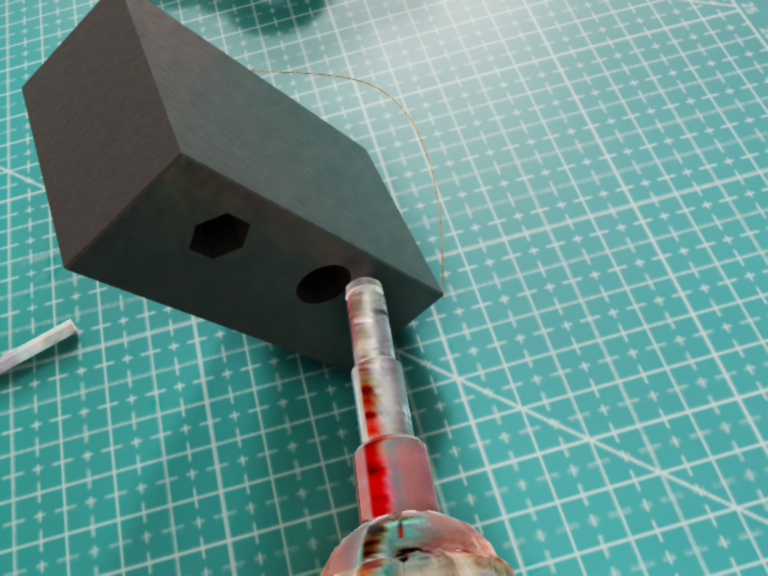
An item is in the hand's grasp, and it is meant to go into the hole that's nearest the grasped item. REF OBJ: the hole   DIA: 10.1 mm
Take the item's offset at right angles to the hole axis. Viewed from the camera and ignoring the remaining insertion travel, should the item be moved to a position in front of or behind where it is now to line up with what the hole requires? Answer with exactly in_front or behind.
in_front
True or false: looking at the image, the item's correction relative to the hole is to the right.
False
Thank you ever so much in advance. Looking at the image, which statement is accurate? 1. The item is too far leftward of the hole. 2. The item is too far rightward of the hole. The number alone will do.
2
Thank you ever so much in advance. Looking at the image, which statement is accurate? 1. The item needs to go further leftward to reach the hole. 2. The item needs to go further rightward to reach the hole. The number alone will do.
1
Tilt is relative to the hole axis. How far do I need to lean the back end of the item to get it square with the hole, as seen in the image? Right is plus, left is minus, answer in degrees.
13°
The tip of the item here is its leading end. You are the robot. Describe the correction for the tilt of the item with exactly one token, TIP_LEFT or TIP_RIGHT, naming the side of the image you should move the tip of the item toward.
TIP_LEFT
